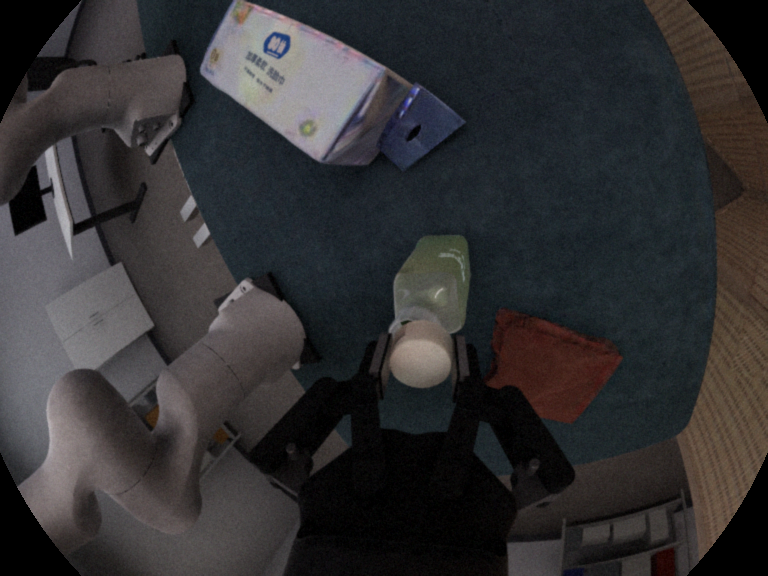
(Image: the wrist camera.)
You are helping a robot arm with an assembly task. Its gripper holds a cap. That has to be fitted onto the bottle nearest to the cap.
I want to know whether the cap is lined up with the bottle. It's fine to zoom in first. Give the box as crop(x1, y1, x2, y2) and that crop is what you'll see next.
crop(350, 270, 480, 400)
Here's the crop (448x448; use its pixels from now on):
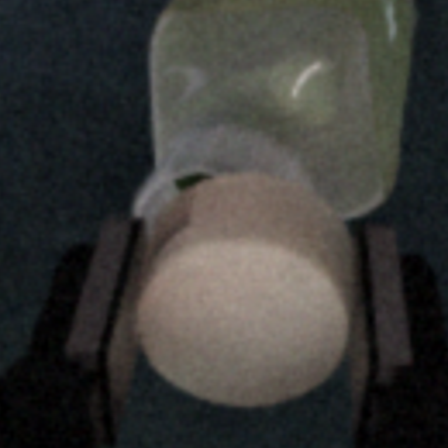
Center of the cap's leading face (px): [249, 262]
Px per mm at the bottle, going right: 5.3
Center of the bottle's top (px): [214, 240]

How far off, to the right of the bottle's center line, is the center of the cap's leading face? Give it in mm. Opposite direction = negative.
7.8

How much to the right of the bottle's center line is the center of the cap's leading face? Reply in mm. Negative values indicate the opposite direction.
7.8
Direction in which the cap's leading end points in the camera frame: [0.18, -0.41, 0.89]

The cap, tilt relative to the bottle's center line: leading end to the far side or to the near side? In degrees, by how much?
Far side, 6 degrees

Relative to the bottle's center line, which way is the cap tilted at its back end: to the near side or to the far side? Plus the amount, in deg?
Near side, 6 degrees
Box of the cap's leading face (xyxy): [147, 172, 354, 341]

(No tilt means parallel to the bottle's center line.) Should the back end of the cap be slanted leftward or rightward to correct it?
It should be slanted leftward.

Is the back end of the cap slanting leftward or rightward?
It slants rightward.
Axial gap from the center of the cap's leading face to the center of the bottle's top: 3.9 mm
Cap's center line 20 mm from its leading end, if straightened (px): [219, 332]
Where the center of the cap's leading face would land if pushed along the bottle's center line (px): [255, 249]
